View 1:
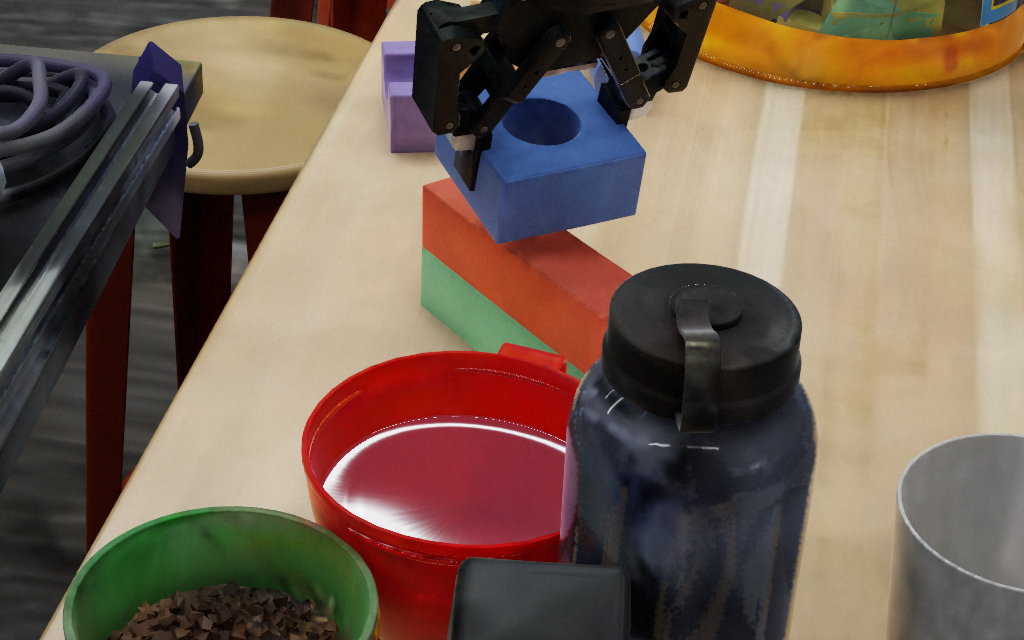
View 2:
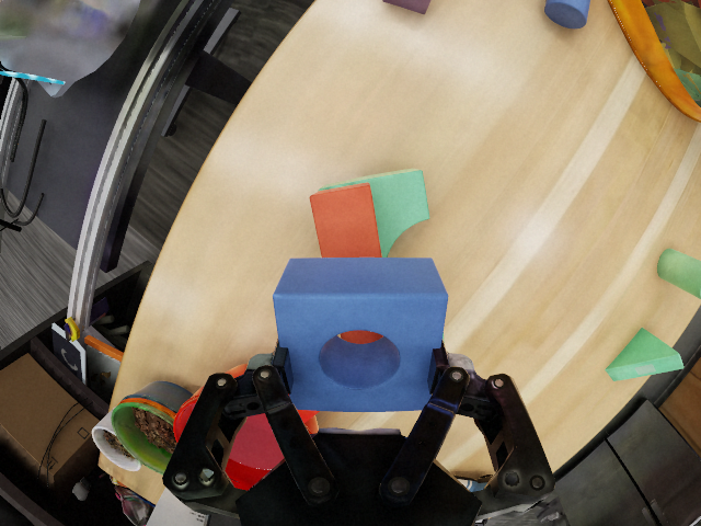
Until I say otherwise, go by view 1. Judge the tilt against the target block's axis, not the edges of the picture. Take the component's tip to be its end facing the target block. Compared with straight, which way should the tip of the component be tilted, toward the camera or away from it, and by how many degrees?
Toward the camera, 8°

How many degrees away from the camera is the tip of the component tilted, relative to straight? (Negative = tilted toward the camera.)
8°

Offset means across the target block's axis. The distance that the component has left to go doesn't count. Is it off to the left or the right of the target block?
left

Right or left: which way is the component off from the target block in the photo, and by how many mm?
Left, 2.9 mm

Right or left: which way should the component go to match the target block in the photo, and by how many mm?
Right, 2.9 mm

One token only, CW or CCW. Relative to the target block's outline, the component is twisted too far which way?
CW

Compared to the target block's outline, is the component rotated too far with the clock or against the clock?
with

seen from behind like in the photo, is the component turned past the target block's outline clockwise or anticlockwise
clockwise

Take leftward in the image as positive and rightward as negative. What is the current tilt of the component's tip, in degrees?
4°

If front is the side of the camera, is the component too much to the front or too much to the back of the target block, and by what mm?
Too much to the back, 4.5 mm.

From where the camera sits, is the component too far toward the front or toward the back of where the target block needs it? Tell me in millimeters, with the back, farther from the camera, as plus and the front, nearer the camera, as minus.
+4.5 mm
